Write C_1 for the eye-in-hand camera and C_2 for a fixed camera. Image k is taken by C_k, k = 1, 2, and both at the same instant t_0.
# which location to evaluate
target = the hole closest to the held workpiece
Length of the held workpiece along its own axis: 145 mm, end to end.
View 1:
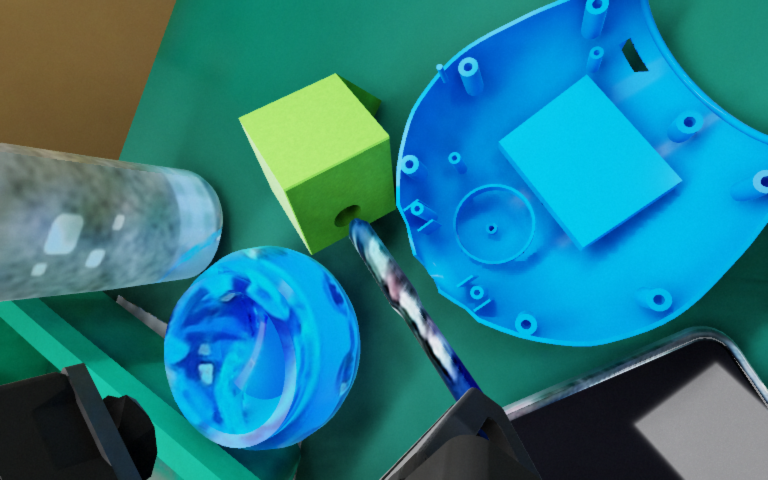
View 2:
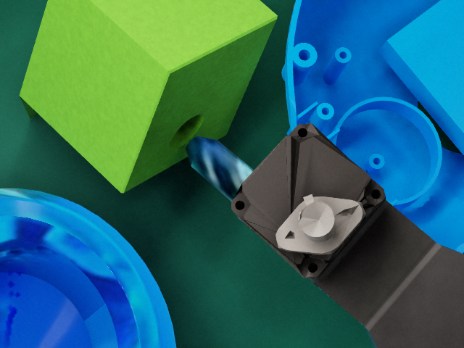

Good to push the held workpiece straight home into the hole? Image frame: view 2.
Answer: No. Swing the held workpiece's rear end 2.2° down in the image and 5.6° away from the camera, pivoting on its leading end. Move the held workpiece 1.4 mm up in the image and 3.7 mm towards the camera. Then guide it straight in.
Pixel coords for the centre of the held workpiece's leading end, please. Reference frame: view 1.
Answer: (353, 222)
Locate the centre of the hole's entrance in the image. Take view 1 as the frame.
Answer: (347, 216)
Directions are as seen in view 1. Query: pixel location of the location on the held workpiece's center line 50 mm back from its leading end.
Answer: (403, 297)
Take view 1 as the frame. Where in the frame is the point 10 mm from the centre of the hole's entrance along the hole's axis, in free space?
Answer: (357, 230)
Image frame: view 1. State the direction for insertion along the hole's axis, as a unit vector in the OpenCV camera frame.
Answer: [-0.52, -0.72, 0.47]
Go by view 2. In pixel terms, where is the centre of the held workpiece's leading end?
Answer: (192, 142)
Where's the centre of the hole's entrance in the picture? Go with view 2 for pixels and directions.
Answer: (186, 132)
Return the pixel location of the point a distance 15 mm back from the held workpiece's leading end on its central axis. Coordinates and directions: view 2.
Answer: (224, 170)
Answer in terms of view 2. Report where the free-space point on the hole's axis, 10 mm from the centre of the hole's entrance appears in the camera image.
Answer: (207, 151)
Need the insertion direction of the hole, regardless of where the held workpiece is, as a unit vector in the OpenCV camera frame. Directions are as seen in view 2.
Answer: [-0.70, -0.64, 0.32]
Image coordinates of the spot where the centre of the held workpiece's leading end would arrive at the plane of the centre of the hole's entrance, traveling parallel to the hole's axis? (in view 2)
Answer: (186, 137)
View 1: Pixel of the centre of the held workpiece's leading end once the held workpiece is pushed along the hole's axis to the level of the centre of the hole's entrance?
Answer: (351, 218)
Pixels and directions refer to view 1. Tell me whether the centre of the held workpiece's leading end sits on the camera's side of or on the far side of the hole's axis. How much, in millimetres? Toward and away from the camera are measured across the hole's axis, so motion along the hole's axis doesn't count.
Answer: far side, 3.8 mm
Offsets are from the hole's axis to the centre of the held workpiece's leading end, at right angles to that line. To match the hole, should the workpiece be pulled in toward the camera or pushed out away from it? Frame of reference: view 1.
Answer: Pulled in
